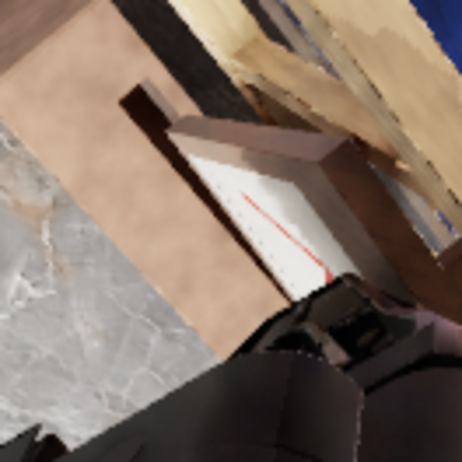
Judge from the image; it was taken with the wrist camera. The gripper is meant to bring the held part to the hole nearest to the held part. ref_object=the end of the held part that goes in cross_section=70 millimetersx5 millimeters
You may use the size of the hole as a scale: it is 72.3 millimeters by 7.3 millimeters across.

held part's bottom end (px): (290, 274)
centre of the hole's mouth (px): (245, 223)
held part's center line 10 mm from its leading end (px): (307, 283)
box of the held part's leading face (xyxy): [165, 114, 406, 425]
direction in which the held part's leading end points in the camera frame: [-0.33, -0.02, 0.94]
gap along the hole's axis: 21.0 mm
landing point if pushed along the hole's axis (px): (252, 237)
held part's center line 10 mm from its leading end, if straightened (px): (310, 294)

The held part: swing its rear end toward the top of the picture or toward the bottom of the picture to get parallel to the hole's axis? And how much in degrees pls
down, 12 degrees

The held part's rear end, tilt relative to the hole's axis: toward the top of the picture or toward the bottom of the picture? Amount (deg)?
up, 12 degrees

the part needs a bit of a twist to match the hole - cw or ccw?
ccw

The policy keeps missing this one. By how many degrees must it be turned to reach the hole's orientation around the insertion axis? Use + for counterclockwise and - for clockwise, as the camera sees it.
4°

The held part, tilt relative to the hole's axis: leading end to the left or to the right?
right

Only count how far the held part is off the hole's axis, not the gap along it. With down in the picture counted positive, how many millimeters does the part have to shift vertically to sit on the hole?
-2.9 mm
